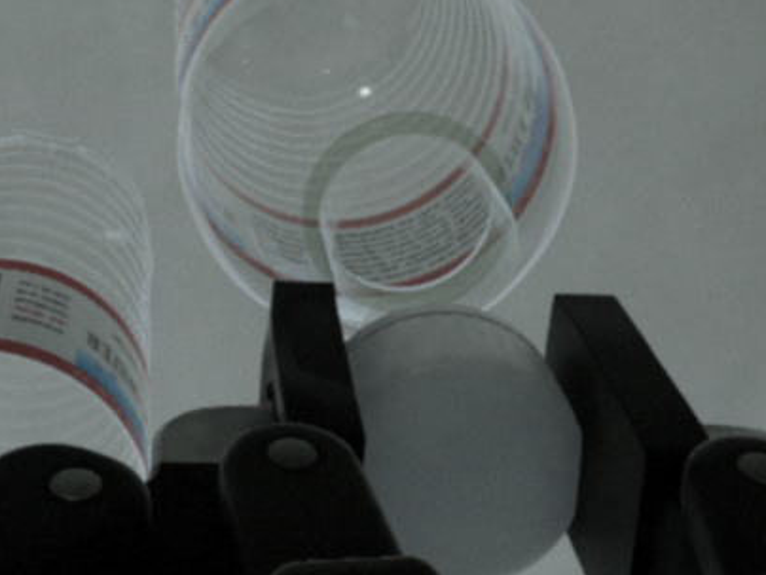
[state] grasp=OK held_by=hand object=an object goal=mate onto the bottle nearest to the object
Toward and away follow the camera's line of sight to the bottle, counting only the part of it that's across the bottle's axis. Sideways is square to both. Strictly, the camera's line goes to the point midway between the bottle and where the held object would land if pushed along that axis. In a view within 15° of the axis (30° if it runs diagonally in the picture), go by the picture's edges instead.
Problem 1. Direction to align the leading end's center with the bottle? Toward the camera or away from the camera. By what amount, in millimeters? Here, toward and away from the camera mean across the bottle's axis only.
toward, 7 mm
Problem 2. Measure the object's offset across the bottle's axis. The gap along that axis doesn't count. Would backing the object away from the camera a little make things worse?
Yes
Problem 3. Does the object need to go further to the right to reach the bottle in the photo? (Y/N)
Y
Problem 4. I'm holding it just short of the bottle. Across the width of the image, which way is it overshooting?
To the left.
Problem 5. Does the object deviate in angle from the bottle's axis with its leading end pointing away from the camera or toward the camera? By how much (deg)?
away, 3 degrees
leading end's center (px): (434, 419)
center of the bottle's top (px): (408, 216)
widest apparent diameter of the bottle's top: 215 px
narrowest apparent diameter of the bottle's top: 196 px
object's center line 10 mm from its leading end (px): (450, 459)
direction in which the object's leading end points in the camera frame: [-0.02, -0.27, 0.96]
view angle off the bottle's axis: 23 degrees
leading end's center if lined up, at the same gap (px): (469, 344)
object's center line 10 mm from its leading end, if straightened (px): (451, 463)
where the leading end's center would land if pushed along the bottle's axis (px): (381, 278)
